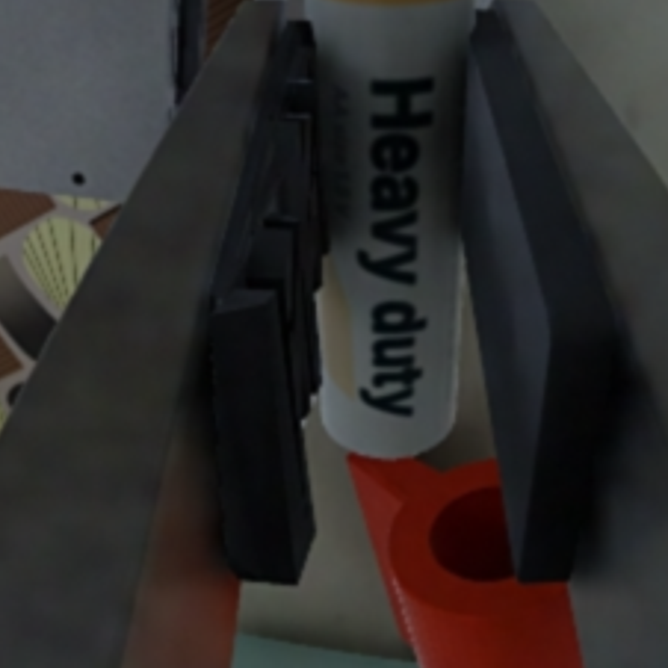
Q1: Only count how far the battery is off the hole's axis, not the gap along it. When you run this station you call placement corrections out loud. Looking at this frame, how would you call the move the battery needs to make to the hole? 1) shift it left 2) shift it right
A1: 2
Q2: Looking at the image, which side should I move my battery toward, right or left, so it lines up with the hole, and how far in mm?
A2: Right, 8.9 mm
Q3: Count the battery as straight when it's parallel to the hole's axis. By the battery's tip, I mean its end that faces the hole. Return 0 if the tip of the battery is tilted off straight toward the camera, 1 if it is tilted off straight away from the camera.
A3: 1
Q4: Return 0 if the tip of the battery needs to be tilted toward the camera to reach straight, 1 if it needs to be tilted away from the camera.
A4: 0
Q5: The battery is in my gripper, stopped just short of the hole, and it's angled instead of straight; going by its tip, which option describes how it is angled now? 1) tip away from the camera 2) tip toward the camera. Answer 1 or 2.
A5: 1
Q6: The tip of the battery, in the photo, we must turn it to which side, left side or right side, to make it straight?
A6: right
